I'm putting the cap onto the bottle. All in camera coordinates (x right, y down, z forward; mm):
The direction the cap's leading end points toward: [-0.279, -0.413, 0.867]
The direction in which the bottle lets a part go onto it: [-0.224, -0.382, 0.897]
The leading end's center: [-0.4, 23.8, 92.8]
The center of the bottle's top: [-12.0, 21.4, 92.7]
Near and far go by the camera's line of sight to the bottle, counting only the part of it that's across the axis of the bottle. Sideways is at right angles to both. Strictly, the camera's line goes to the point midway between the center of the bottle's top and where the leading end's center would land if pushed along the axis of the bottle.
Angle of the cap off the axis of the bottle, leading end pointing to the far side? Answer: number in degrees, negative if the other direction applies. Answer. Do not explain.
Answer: -2.9
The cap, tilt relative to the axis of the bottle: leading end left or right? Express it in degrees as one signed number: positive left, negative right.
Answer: 2.8
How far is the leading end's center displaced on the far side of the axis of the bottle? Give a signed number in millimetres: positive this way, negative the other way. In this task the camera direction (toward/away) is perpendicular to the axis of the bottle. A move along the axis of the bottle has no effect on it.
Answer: 4.3
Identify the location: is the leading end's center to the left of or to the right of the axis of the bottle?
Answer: right
